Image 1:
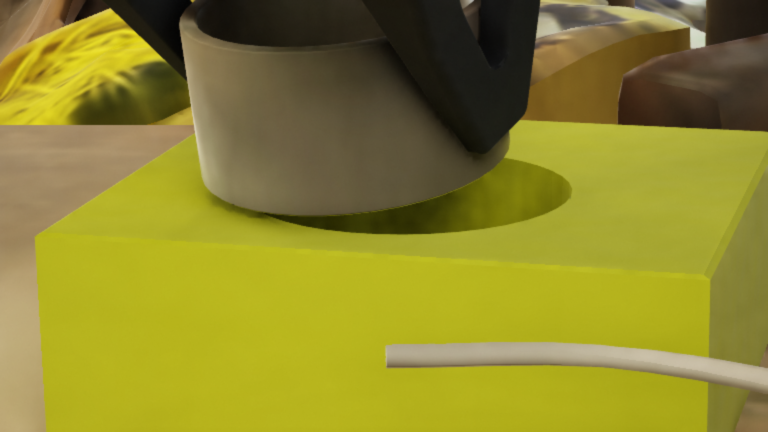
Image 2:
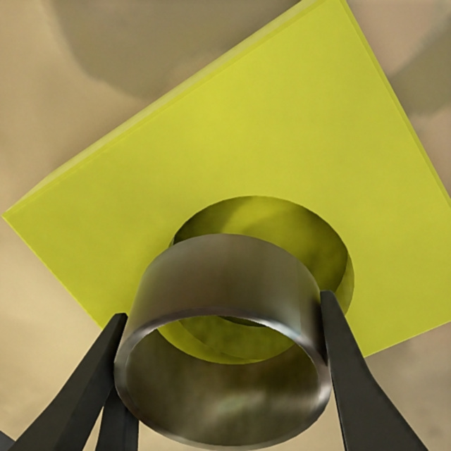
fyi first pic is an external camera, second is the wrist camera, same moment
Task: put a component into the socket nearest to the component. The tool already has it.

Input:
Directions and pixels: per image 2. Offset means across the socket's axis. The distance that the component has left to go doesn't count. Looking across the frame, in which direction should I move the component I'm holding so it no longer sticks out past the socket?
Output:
To the right.
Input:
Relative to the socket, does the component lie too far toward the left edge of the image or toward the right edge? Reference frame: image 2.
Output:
It lies too far toward the left edge.
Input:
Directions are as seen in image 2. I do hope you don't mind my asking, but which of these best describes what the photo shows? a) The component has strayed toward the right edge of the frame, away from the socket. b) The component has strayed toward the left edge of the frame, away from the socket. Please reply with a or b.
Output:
b
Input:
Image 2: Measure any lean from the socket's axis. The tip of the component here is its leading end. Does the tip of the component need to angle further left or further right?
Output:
Further right
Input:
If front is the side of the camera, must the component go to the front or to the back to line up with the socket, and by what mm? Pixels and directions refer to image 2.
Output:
To the front, 6.3 mm.
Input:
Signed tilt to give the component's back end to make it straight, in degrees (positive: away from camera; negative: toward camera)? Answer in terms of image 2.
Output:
-8°
